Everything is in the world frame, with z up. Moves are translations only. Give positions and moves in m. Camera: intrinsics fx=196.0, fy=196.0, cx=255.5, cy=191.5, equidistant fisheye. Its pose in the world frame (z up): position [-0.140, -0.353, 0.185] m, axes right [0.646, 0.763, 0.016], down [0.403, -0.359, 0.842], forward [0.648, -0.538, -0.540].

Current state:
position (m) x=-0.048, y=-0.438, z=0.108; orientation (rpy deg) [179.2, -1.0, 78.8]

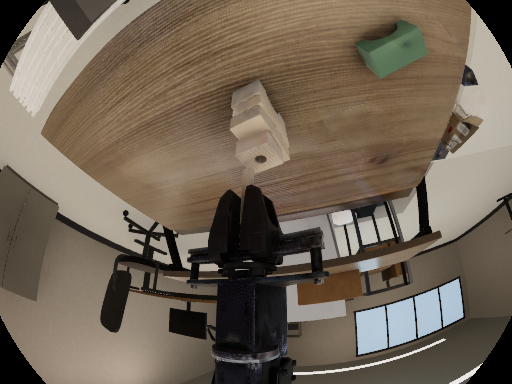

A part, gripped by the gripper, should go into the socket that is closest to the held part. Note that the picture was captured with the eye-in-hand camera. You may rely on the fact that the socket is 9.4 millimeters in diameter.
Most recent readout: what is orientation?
[179.2, -1.0, 78.8]

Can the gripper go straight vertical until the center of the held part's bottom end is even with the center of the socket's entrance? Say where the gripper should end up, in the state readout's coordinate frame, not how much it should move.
x=-0.048, y=-0.438, z=0.102

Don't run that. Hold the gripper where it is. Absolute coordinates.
x=-0.048, y=-0.438, z=0.108
